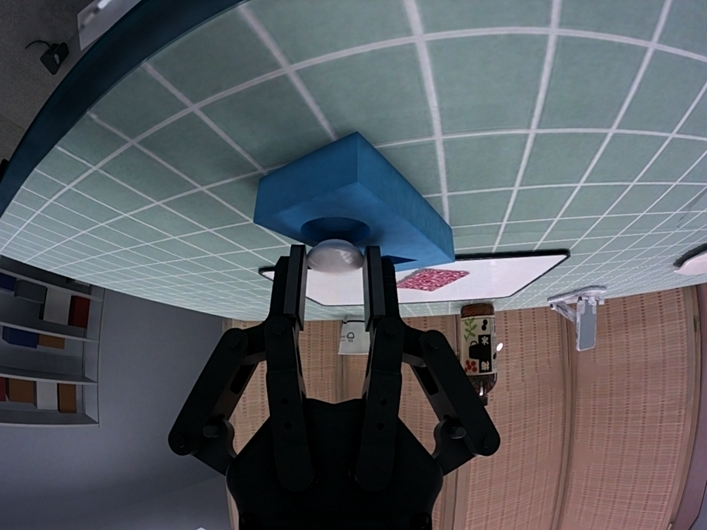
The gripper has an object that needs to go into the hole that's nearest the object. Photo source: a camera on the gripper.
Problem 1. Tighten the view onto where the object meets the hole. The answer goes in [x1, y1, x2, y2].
[270, 180, 390, 300]
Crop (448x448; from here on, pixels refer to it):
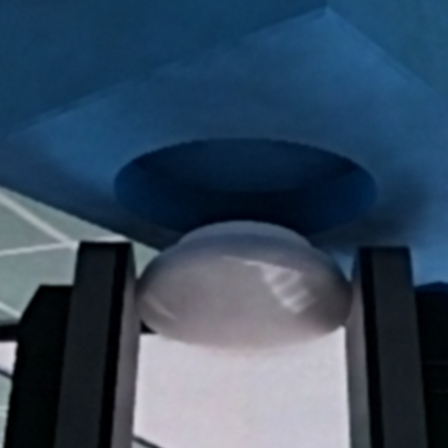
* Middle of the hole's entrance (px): (245, 194)
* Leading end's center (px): (243, 256)
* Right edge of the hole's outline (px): (377, 197)
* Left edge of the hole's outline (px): (113, 191)
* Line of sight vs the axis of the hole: 68 degrees
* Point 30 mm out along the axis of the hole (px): (240, 433)
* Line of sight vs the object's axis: 62 degrees
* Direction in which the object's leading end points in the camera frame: [-0.01, -0.91, 0.42]
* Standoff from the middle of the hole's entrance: 2.4 mm
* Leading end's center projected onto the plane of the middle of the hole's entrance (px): (244, 240)
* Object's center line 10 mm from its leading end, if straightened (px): (242, 326)

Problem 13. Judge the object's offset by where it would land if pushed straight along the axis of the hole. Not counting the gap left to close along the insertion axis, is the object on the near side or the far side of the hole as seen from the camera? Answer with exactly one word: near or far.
far

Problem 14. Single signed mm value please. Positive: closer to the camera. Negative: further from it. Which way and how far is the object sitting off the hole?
-16.6

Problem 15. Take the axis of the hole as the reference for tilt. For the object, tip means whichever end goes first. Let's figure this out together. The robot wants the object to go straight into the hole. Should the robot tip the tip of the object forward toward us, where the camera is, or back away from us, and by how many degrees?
Forward toward us, 9 degrees.
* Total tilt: 9 degrees
